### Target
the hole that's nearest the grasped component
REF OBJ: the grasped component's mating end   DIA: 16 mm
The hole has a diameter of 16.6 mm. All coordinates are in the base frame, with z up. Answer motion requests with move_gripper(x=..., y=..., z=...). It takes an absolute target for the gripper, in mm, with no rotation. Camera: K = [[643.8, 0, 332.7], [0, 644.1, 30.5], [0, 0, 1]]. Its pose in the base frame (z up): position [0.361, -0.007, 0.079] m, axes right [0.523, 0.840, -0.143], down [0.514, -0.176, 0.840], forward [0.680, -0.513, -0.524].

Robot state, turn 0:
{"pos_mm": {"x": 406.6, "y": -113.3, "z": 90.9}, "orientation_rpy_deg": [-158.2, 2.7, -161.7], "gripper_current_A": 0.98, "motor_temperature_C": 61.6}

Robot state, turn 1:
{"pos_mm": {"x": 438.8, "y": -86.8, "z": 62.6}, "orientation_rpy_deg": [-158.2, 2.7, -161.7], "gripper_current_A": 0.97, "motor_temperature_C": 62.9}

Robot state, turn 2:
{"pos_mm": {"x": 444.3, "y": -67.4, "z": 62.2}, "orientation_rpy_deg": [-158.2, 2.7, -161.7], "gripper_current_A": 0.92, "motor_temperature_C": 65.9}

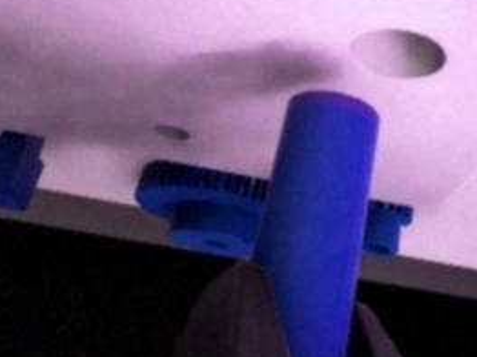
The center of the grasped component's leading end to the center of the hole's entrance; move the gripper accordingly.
move_gripper(x=447.4, y=-58.1, z=51.3)
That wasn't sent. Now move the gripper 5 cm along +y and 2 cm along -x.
move_gripper(x=424.3, y=-17.4, z=62.2)
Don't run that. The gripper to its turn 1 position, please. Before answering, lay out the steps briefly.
Now at {"x": 444.3, "y": -67.4, "z": 62.2}
Move by {"x": -5.5, "y": -19.4, "z": 0.4}
x: 444.3 - 5.5 = 438.8
y: -67.4 - 19.4 = -86.8
z: 62.2 + 0.4 = 62.6
So: move_gripper(x=438.8, y=-86.8, z=62.6)
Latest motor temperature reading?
65.9 C
